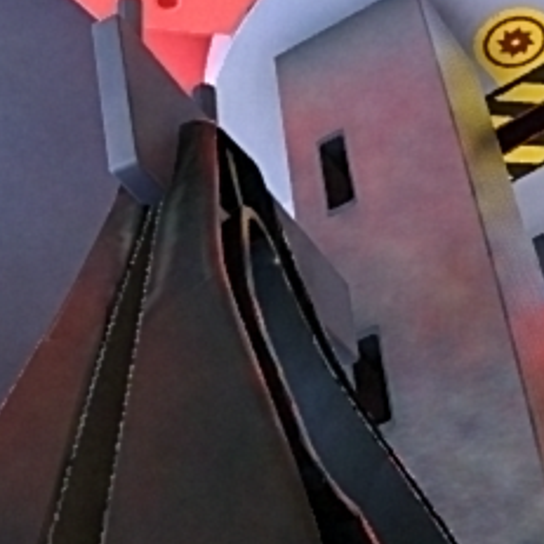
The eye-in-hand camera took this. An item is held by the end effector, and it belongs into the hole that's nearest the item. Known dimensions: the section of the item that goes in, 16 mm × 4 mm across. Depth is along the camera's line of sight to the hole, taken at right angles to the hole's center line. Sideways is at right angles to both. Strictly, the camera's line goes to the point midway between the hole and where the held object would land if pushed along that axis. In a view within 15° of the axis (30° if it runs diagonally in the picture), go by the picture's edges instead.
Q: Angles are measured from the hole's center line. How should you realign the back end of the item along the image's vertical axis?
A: Tilt it down
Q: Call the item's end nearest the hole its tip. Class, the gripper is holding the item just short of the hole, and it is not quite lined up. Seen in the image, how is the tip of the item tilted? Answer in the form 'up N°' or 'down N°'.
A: down 3°
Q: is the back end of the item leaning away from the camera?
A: no
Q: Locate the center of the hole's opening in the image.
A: (369, 381)
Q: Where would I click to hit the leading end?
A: (344, 326)
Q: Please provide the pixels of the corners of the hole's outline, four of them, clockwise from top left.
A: (349, 344), (377, 331), (391, 420), (361, 432)
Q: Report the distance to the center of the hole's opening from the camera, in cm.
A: 18.8 cm
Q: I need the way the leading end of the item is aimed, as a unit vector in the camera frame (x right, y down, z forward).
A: [0.49, 0.53, 0.69]
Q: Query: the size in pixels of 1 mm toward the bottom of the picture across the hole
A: 6.1
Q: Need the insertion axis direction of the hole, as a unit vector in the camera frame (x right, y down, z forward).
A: [0.56, 0.52, 0.64]
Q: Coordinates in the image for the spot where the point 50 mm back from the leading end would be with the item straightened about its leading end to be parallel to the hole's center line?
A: (149, 144)
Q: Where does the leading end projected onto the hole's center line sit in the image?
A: (334, 349)
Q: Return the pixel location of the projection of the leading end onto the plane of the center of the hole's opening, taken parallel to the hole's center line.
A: (379, 359)
